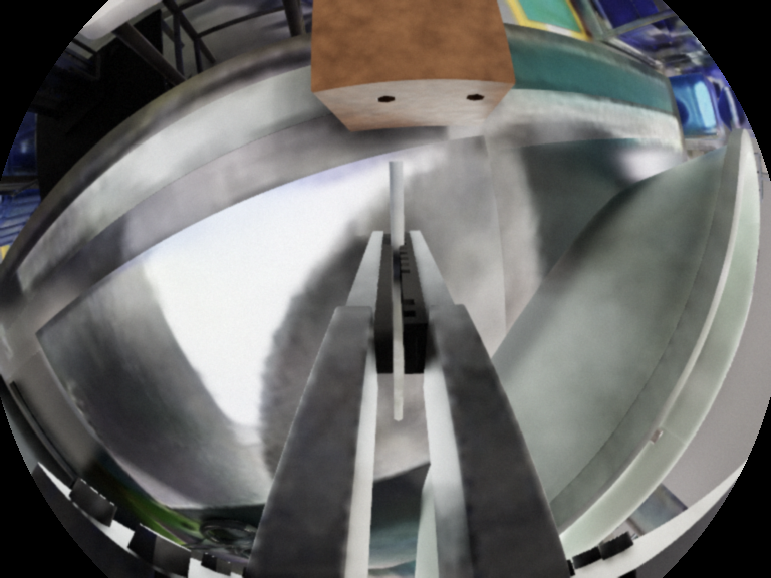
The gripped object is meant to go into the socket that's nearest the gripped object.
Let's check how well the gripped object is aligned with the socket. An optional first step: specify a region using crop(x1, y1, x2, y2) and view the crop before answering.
crop(230, 10, 480, 260)
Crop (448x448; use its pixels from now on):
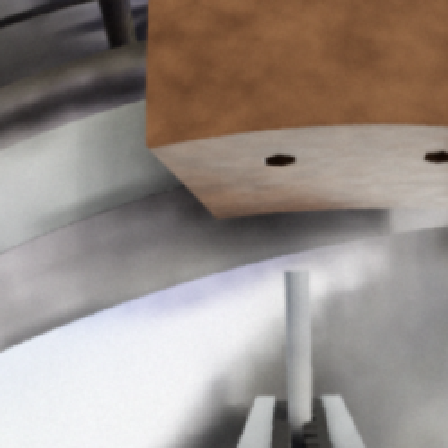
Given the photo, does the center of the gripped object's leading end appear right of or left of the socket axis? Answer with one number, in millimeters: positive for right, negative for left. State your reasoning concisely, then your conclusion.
Leading end at (297, 270), socket at (279, 160)
Gap along the axis ≈ 18.2 mm
Pushed straight in, it lands at (290, 164)
Its miss has a component of 10.3 px right
Scale that way ≈ 6.43 px/mm
Offset = 10.3 / 6.43 = 1.6 mm
Final answer: +1.6
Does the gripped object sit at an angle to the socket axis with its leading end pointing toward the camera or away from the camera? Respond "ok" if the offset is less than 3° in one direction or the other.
toward
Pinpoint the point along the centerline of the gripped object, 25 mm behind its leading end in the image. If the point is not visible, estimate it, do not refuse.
(300, 421)
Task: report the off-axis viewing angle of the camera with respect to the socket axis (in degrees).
67°
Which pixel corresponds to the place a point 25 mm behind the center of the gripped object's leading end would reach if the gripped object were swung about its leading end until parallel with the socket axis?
(305, 427)
